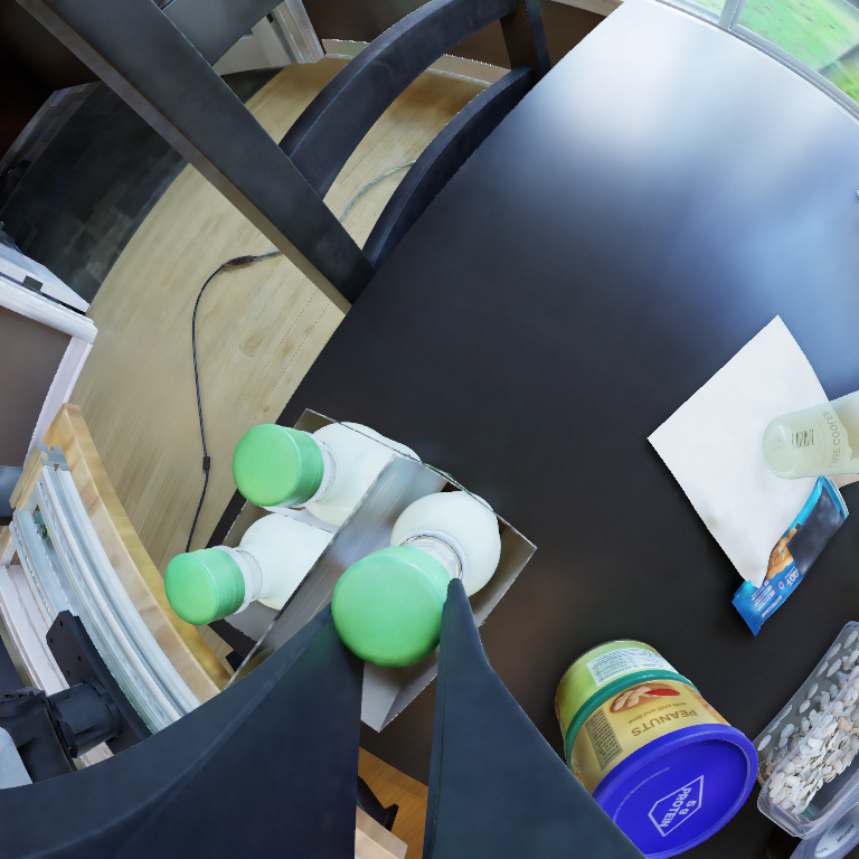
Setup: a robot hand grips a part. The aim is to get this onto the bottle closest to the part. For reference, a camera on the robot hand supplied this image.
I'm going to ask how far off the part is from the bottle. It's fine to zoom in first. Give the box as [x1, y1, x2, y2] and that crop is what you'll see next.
[290, 510, 480, 700]
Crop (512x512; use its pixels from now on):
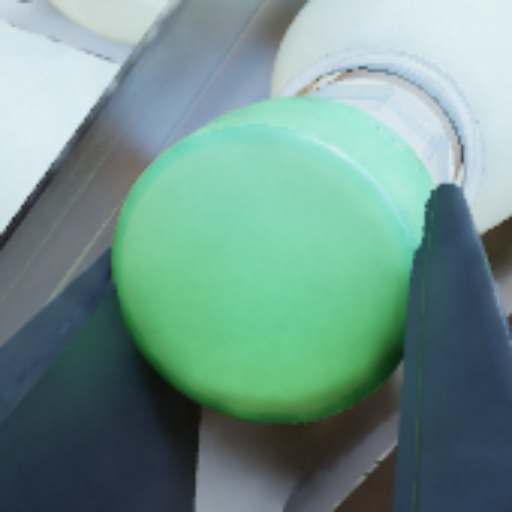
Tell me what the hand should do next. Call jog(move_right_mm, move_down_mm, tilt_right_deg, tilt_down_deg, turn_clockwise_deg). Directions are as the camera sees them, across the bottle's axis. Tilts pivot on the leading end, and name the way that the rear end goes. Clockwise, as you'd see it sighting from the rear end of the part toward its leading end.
jog(1.1, -1.1, -1, 2, 0)
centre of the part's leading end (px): [303, 234]
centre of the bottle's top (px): [342, 191]
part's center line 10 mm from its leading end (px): [279, 260]
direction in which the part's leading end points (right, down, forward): [0.13, 0.17, 0.98]
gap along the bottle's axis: 13.6 mm
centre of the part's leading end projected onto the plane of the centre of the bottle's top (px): [332, 201]
